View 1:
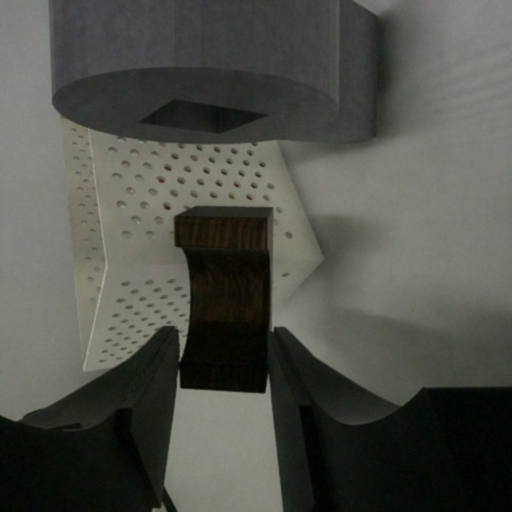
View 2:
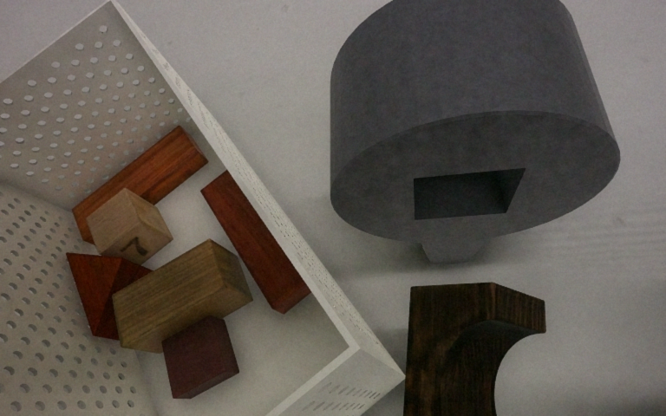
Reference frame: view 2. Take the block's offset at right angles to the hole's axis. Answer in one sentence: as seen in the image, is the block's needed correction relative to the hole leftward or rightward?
Its needed correction is rightward.
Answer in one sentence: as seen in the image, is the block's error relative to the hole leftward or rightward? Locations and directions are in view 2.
Its error is leftward.
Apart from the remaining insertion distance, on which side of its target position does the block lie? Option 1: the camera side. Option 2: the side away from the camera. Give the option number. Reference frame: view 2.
2
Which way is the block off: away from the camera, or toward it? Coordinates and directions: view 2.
away
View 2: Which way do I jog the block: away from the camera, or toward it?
toward
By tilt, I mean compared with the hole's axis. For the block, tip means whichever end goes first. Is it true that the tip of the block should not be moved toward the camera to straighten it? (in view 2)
Yes
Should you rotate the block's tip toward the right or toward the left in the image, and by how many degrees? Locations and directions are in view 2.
Toward the left, 9°
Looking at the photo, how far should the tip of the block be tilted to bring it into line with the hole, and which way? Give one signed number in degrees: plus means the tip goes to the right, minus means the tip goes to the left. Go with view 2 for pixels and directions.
-9°
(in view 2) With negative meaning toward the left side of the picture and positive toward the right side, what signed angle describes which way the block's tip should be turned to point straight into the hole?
-9°
